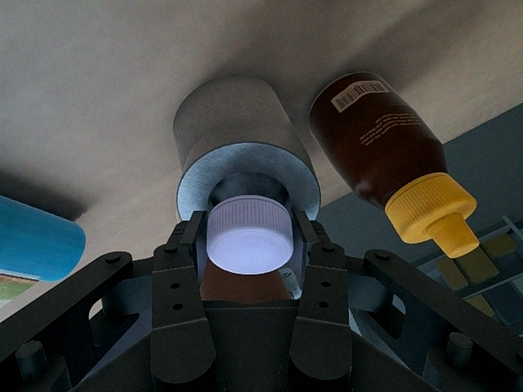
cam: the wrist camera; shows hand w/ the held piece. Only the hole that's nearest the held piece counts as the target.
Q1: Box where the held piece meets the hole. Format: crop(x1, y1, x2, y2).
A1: crop(160, 130, 330, 300)
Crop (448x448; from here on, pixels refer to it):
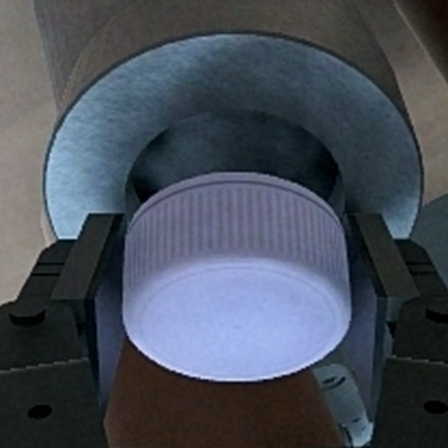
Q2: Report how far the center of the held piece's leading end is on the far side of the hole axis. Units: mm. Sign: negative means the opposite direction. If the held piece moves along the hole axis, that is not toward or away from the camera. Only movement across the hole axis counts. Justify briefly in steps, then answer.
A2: Leading end at (235, 242), hole at (235, 203)
Gap along the axis ≈ 6.3 mm
Pushed straight in, it lands at (235, 221)
Its miss has a component of 18.3 px to the far side
Scale that way ≈ 4.01 px/mm
Offset = 18.3 / 4.01 = 4.6 mm
=> 4.6
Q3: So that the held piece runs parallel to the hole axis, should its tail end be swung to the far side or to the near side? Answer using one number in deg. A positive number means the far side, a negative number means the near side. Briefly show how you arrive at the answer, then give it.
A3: Leading end at (235, 242)
10 mm back along its center line: (235, 285)
If it were straight, that would be at (236, 278)
The difference has a component of 7.5 px to the far side
At about 4.04 px/mm, that's 7.5 / 4.04 = 1.9 mm
Its tail end leans asin(1.9 / 10) = 11° that way, so its leading end points to the near side
=> -11
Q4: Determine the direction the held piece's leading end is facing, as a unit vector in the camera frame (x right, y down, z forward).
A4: [-0.03, -0.73, 0.69]
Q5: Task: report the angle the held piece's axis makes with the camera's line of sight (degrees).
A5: 51
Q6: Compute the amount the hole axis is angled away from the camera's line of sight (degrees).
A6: 38
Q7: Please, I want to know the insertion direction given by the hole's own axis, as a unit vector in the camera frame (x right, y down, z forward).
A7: [-0.04, -0.58, 0.81]
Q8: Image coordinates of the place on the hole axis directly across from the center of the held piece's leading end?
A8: (235, 224)
